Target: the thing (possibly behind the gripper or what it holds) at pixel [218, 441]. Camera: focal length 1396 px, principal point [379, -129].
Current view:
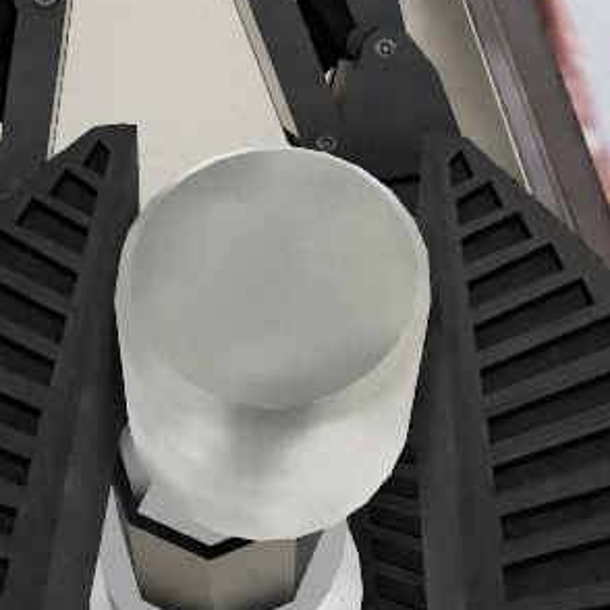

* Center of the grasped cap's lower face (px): [271, 395]
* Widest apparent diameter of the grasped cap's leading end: 284 px
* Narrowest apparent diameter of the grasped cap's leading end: 269 px
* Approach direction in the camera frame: [-0.06, 0.72, 0.70]
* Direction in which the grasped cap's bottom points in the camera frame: [-0.07, 0.73, 0.68]
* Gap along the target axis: 7.8 mm
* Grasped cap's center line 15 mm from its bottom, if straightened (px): [271, 327]
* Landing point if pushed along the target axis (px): [271, 427]

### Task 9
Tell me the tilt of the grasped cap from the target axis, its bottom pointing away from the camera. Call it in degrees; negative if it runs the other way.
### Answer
-1

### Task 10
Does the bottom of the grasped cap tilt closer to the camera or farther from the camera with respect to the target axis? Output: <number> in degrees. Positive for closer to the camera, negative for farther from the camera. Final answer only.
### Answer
1

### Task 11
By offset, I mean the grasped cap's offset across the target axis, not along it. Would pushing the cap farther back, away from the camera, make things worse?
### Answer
Yes

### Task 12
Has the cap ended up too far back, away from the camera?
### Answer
Yes

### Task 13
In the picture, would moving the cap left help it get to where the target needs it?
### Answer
Yes

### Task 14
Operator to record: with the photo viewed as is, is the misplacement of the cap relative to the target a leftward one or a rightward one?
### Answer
Rightward
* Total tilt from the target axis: 1°
